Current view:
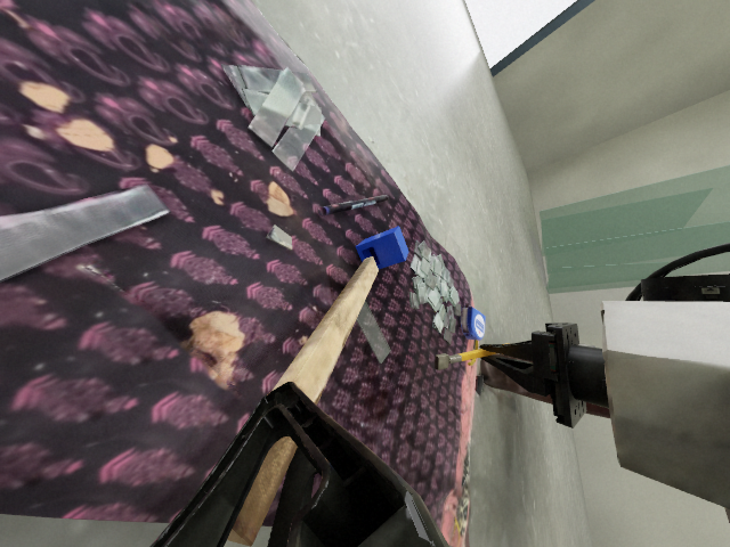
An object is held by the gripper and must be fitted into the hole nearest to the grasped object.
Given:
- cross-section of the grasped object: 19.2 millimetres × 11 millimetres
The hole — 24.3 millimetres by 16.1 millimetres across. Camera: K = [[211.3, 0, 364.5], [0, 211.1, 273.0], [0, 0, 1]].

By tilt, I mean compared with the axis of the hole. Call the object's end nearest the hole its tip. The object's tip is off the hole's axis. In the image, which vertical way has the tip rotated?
Up
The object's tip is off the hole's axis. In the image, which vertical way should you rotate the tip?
Down
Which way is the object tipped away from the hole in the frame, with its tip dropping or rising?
rising
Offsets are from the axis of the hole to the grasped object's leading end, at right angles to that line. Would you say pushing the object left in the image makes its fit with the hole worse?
No
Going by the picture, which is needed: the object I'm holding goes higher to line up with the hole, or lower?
higher
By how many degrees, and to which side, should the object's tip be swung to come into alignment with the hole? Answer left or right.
2 degrees, right
